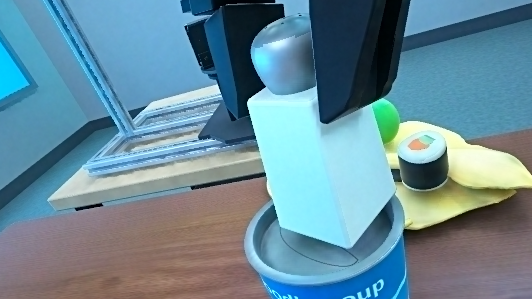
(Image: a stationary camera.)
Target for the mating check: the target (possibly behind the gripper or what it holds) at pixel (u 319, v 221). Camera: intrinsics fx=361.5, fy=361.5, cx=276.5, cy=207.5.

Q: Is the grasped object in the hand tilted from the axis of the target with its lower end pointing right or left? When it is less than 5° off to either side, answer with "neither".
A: neither

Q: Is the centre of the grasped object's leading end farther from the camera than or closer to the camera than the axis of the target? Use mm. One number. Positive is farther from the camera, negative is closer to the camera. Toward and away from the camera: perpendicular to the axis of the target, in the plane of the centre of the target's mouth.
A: 1.4

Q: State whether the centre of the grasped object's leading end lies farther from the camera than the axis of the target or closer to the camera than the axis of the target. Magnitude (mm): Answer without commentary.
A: 1.4 mm farther

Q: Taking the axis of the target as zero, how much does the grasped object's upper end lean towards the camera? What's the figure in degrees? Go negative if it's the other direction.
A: 1

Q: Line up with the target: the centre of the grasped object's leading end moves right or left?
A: Left

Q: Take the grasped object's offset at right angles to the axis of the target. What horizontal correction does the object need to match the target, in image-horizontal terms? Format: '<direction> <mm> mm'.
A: left 8.3 mm

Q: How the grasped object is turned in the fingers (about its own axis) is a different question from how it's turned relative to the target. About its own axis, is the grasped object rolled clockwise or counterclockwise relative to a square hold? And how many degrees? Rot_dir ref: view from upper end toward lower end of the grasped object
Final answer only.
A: 0°
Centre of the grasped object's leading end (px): (337, 210)
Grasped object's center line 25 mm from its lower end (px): (323, 158)
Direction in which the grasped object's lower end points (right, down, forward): [0.31, 0.77, 0.56]
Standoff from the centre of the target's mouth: 2.3 mm
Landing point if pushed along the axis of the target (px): (338, 214)
